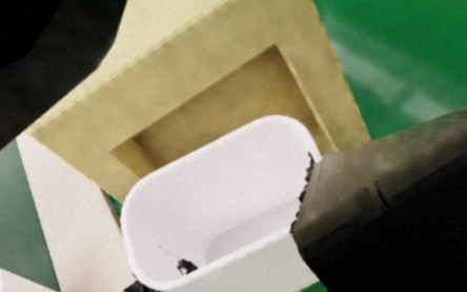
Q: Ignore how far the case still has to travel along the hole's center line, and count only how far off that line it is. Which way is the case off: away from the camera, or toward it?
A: away
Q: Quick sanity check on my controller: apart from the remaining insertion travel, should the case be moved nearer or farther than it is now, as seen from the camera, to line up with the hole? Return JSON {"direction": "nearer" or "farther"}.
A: {"direction": "nearer"}
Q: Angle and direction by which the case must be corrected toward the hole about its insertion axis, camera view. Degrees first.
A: 3° counterclockwise
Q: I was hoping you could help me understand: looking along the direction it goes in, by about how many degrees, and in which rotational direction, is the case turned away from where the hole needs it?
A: 3° clockwise
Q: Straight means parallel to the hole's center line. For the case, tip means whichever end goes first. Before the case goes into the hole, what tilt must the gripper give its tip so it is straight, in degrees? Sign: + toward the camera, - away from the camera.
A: -13°
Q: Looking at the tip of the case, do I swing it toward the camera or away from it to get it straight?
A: Away
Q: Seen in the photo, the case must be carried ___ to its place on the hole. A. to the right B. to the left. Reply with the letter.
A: A
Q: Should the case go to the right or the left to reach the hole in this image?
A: The right
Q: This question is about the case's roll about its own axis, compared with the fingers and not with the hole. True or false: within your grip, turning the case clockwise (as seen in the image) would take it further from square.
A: True
